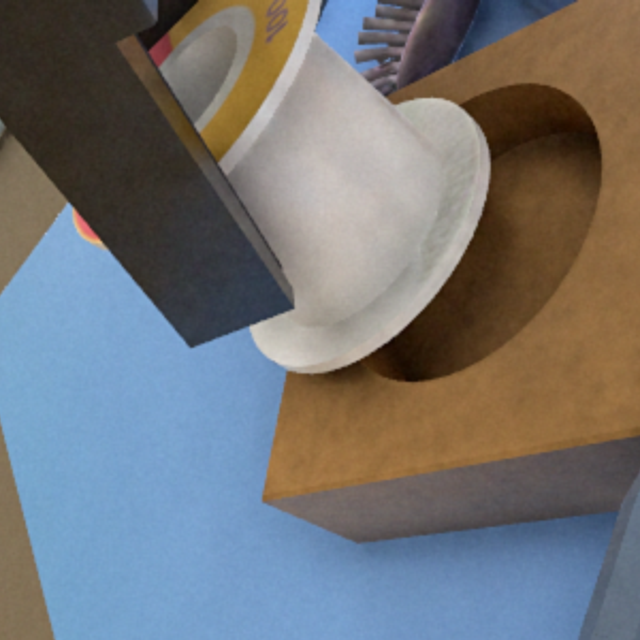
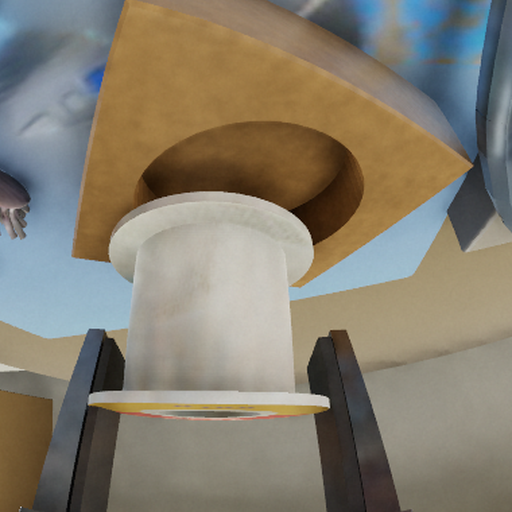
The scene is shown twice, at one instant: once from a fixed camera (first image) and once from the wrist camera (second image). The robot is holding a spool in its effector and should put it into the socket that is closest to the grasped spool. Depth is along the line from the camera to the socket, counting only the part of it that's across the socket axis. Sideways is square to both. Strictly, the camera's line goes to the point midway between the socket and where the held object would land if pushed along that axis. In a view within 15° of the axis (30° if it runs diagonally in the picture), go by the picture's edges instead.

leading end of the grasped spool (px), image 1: (365, 236)
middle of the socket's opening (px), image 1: (457, 228)
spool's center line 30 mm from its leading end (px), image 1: (225, 124)
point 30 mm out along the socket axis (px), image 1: (317, 120)
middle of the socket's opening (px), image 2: (250, 210)
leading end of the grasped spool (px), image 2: (211, 256)
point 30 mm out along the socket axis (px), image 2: (266, 346)
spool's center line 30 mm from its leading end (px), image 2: (209, 378)
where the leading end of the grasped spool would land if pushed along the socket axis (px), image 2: (210, 245)
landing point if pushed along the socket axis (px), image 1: (378, 245)

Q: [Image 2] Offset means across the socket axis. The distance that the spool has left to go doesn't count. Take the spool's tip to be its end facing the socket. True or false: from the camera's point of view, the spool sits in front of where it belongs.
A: False

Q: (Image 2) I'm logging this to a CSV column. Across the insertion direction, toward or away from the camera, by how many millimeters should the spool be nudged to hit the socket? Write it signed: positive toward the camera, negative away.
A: 13.8

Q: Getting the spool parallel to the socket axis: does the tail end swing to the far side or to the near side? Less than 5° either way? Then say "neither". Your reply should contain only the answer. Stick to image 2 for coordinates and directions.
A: neither

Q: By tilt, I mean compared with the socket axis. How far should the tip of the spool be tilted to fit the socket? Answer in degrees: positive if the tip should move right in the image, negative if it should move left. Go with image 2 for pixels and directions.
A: -4°

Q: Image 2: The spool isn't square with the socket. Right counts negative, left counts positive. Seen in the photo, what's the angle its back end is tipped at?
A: 4°

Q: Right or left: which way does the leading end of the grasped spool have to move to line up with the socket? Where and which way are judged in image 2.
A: right

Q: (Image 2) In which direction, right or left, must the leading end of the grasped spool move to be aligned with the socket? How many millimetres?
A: right, 10.1 mm
